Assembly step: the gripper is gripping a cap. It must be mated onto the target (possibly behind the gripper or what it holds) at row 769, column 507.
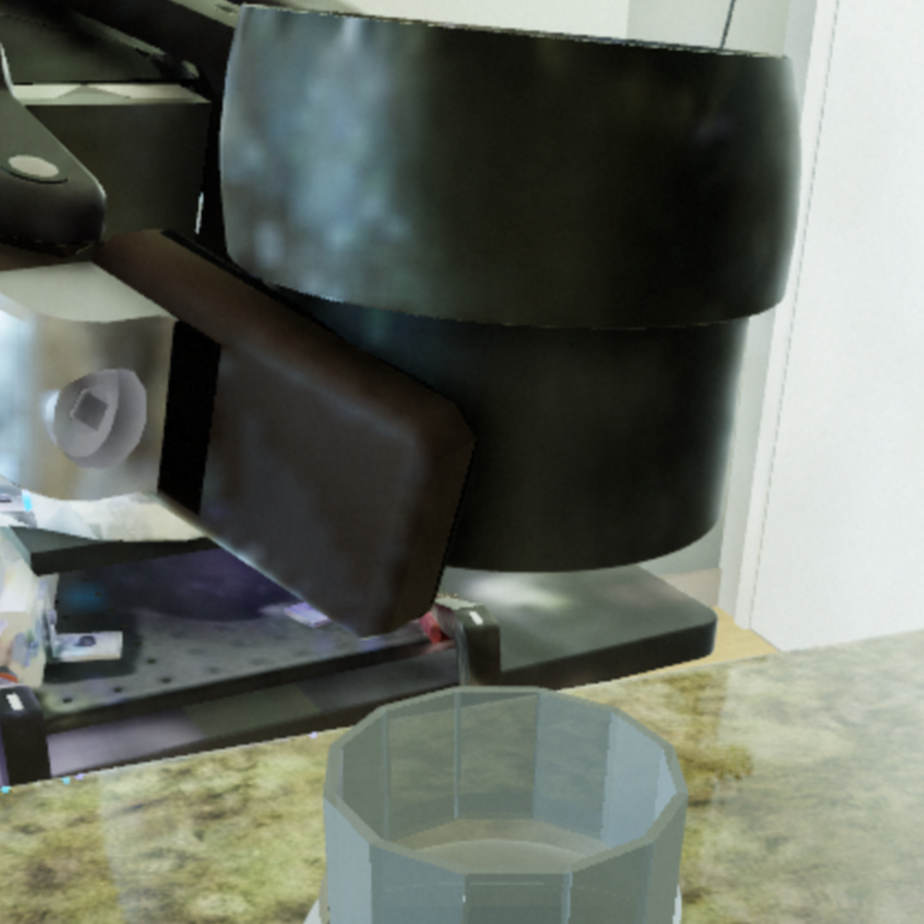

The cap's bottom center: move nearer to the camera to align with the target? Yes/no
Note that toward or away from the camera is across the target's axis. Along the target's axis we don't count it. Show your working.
Bottom at x=501, y=490, target at x=507, y=769
Gap along the axis ≈ 29.9 mm
Pushed straight on, it lands at x=493, y=735
Its miss has a component of 33.8 px further from the camera
Scale that way ≈ 4.42 px/mm
Offset = 33.8 / 4.42 = 7.6 mm
Answer: Yes
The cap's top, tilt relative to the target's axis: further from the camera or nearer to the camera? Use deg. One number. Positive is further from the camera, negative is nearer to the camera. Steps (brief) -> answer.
Bottom at x=501, y=490
30 mm back along its center line: x=514, y=180
If it were straight, that would be at x=510, y=180
The difference has a component of 0.2 px further from the camera
At about 1.28 px/mm, that's 0.2 / 1.28 = 0.2 mm
Its top leans asin(0.2 / 30) = 0° that way
Answer: 0
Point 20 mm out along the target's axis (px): x=513, y=606
